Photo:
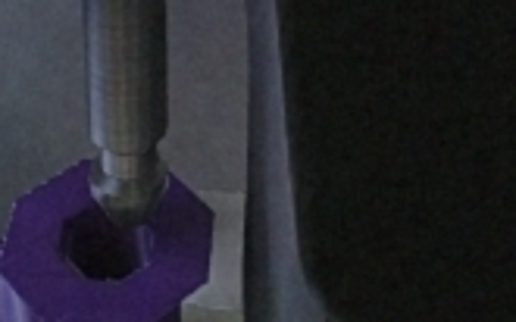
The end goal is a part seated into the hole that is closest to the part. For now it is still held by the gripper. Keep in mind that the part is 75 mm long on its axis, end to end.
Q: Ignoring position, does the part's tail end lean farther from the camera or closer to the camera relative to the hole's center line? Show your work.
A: Leading end at (130, 215)
20 mm back along its center line: (126, 58)
If it were straight, that would be at (127, 68)
The difference has a component of 10.2 px farther from the camera
At about 7.04 px/mm, that's 10.2 / 7.04 = 1.4 mm
Its tail end leans asin(1.4 / 20) = 4° that way, so its leading end points closer to the camera
Final answer: farther

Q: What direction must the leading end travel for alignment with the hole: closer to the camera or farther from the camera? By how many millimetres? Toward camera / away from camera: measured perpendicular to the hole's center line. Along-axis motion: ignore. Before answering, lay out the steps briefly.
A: Leading end at (130, 215), hole at (109, 241)
Gap along the axis ≈ 3.5 mm
Pushed straight in, it lands at (130, 238)
Its miss has a component of 1.3 px farther from the camera
Scale that way ≈ 7.62 px/mm
Offset = 1.3 / 7.62 = 0.2 mm
Final answer: 0.2 mm closer
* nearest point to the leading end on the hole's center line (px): (108, 217)
